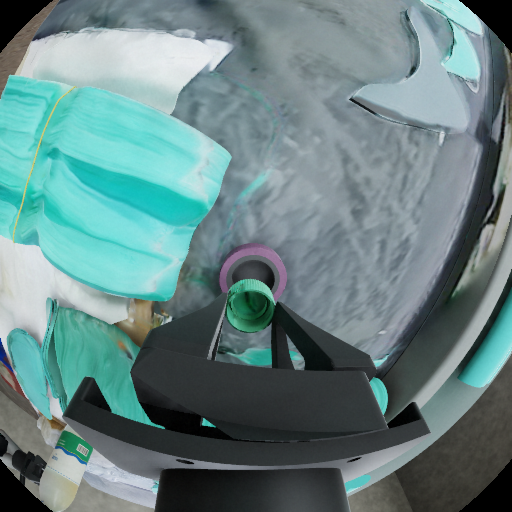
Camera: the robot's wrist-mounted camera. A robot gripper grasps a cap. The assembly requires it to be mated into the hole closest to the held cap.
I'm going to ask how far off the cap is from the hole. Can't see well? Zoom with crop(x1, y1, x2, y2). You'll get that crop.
crop(210, 250, 310, 350)
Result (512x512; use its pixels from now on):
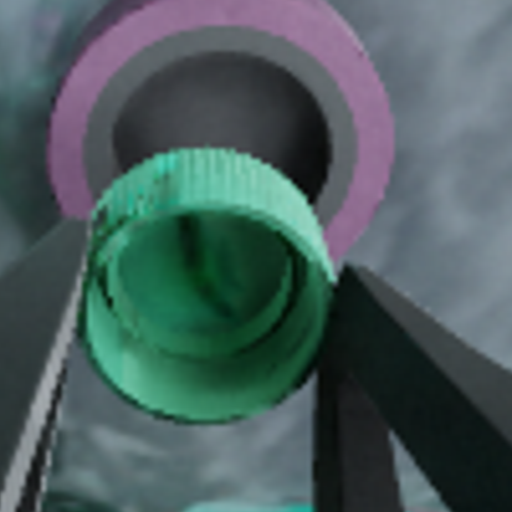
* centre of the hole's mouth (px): (220,156)
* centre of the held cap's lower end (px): (201,257)
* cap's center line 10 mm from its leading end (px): (204,292)
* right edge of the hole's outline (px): (331,144)
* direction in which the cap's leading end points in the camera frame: [-0.06, -0.25, 0.97]
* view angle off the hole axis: 24.1°
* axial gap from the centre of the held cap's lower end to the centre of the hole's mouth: 27.8 mm
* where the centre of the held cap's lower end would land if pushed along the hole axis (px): (194,169)
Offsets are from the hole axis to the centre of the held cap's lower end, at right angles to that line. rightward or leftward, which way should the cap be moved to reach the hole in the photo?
rightward
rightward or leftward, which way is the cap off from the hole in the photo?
leftward
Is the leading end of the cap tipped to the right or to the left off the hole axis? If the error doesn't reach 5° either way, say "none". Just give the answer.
none
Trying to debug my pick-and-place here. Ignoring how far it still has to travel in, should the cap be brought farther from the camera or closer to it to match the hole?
Closer
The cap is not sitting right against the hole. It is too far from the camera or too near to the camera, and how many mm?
Too far from the camera, by 1.6 mm.
